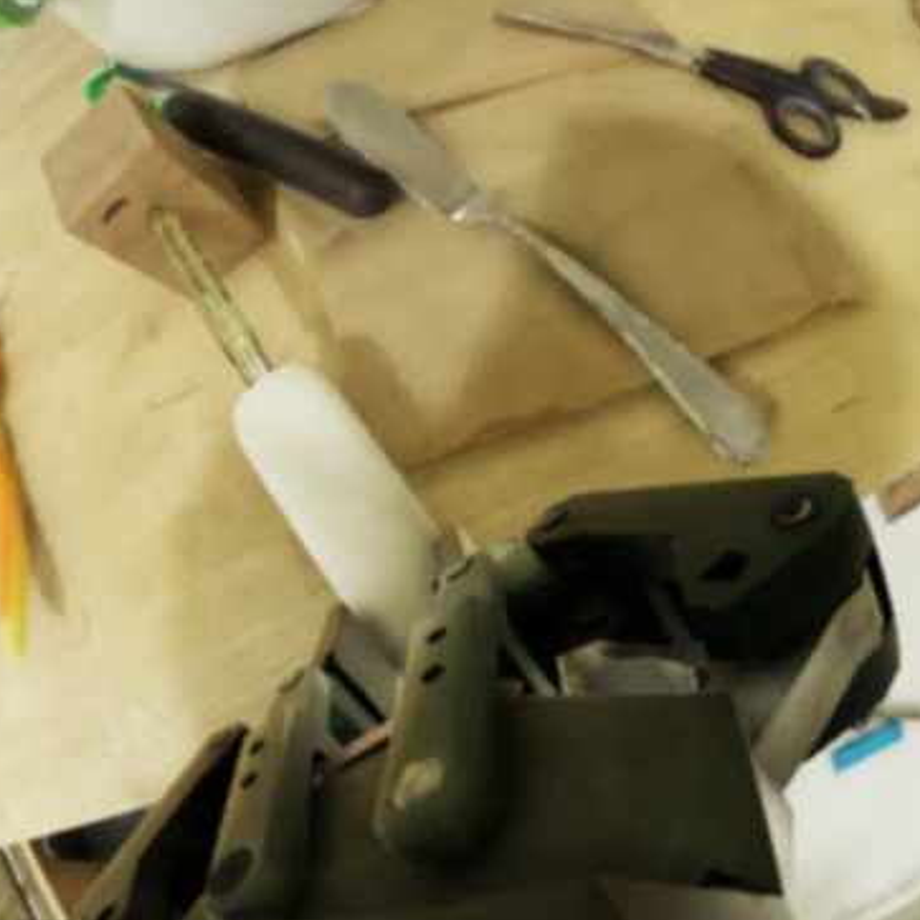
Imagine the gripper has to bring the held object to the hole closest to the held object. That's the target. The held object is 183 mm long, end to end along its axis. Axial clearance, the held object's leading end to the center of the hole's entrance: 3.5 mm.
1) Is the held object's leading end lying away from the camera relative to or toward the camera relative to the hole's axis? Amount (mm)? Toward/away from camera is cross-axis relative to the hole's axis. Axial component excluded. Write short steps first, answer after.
Leading end at (148, 205), hole at (113, 209)
Gap along the axis ≈ 3.5 mm
Pushed straight in, it lands at (145, 199)
Its miss has a component of 6.1 px away from the camera
Scale that way ≈ 2.41 px/mm
Offset = 6.1 / 2.41 = 2.5 mm
Final answer: away, 2.5 mm
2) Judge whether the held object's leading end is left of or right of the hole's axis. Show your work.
Leading end at (148, 205), hole at (113, 209)
Gap along the axis ≈ 3.5 mm
Pushed straight in, it lands at (145, 199)
Its miss has a component of 33.0 px right
Scale that way ≈ 3.41 px/mm
Offset = 33.0 / 3.41 = 9.7 mm
Final answer: right
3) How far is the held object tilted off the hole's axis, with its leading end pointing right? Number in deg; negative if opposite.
-4
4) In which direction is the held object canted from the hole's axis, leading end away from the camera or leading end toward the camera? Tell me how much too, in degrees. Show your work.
Leading end at (148, 205)
50 mm back along its center line: (228, 326)
If it were straight, that would be at (208, 316)
The difference has a component of 21.8 px away from the camera
At about 2.23 px/mm, that's 21.8 / 2.23 = 9.8 mm
Its tail end leans asin(9.8 / 50) = 11° that way, so its leading end points toward the camera
Final answer: toward, 11°
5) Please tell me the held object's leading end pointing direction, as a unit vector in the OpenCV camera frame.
[-0.56, -0.83, -0.05]
